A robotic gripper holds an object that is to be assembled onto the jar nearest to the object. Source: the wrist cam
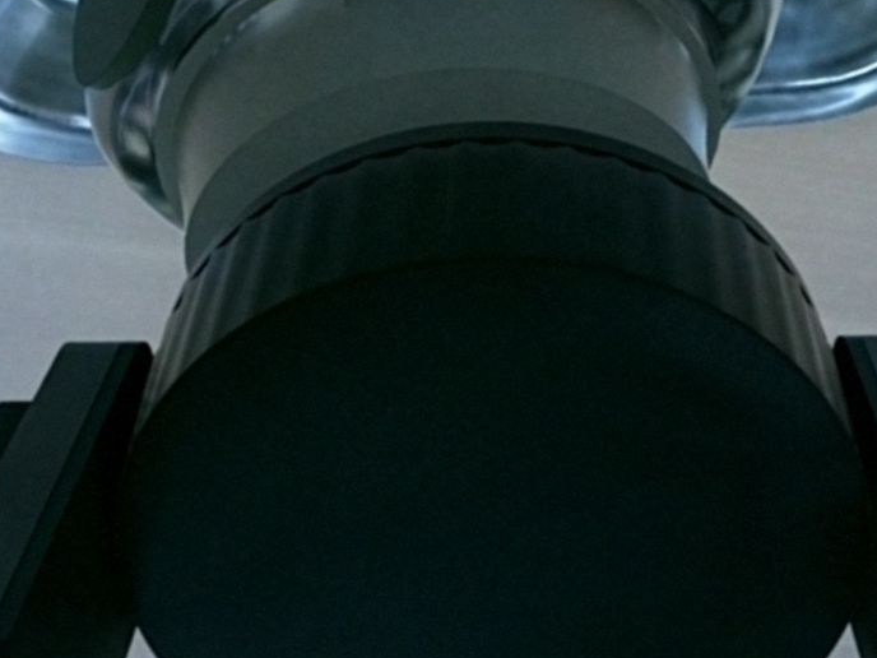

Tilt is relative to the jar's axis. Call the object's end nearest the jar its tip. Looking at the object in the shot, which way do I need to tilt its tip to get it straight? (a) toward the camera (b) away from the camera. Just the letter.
a
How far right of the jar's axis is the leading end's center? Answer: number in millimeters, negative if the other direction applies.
2.6
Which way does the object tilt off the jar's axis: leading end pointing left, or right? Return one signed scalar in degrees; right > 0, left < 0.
5
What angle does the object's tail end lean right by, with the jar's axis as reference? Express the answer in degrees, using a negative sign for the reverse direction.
-5
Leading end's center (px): (497, 408)
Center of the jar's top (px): (455, 253)
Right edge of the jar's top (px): (717, 225)
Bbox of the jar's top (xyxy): [183, 67, 715, 395]
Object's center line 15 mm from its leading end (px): (494, 526)
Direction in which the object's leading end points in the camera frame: [-0.03, -0.48, 0.88]
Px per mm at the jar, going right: 9.6
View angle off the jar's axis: 53 degrees
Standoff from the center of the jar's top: 18.9 mm
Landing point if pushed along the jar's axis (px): (480, 250)
